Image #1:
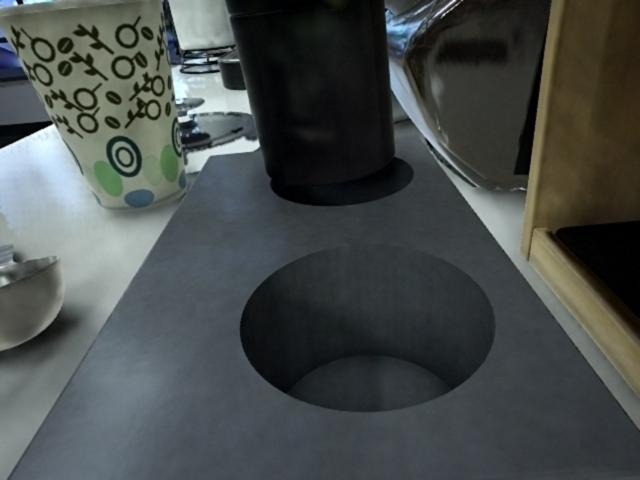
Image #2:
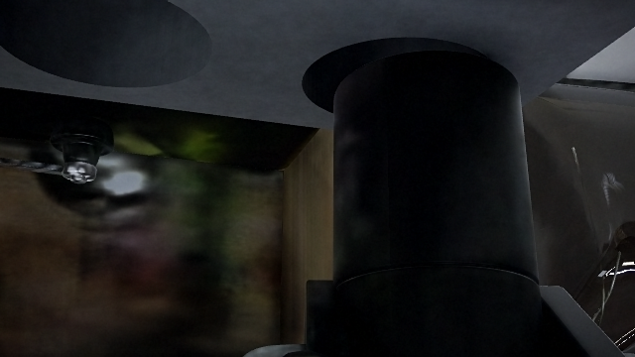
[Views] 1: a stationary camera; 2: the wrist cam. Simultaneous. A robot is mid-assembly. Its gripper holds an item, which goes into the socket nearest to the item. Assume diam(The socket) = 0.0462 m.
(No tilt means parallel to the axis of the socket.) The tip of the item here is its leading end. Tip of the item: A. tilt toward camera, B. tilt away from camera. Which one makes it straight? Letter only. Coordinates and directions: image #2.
A
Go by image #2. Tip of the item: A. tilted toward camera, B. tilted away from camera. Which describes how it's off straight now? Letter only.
B
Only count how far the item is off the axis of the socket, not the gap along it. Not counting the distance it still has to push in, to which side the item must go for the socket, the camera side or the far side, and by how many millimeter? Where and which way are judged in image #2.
To the far side, 0.6 mm.
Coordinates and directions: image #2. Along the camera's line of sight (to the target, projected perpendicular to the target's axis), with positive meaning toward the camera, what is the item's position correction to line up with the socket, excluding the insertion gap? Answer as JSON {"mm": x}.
{"mm": -0.6}
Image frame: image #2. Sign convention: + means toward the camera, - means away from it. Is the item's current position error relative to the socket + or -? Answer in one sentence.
The error is +.
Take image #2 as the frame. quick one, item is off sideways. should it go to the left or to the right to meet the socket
to the left
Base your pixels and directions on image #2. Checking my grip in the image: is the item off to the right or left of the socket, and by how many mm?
Right, 6.0 mm
